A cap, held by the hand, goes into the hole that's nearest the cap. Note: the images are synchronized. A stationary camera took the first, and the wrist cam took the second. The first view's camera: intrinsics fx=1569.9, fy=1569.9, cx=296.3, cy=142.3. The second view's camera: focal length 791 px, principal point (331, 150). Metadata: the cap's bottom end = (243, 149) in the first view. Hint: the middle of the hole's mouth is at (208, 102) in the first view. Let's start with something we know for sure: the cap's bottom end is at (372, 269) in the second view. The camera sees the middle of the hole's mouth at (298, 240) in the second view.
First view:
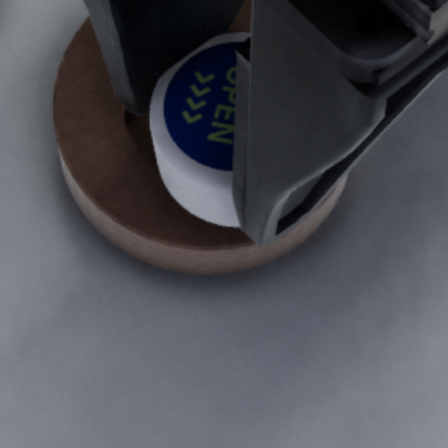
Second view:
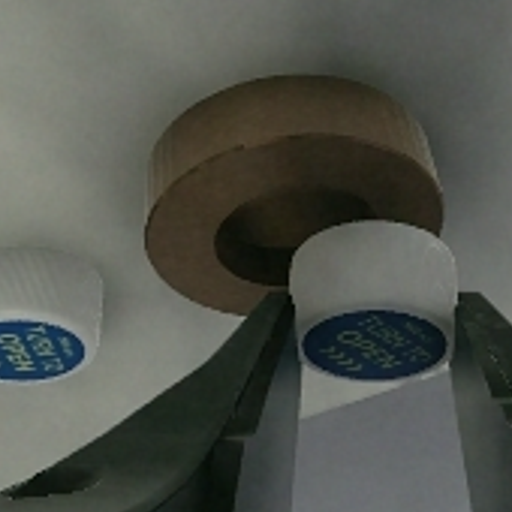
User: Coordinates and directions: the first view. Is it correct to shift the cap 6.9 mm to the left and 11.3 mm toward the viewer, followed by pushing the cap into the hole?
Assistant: No. That move goes the wrong way. Swing the cap's rear end 6° to the right and 6° toward the viewer, pivoting on its leading end. Shift the cap 6.9 mm to the left and 11.3 mm away from the viewer. Then guide it straight in.
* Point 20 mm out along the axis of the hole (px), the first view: (210, 55)
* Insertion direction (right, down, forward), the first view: [-0.07, 0.37, 0.93]
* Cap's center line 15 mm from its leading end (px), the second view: (374, 342)
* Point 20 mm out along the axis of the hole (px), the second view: (310, 335)
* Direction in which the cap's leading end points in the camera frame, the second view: [0.02, -0.74, 0.67]
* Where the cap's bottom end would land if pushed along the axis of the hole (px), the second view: (366, 240)
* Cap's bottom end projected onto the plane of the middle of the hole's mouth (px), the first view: (241, 163)
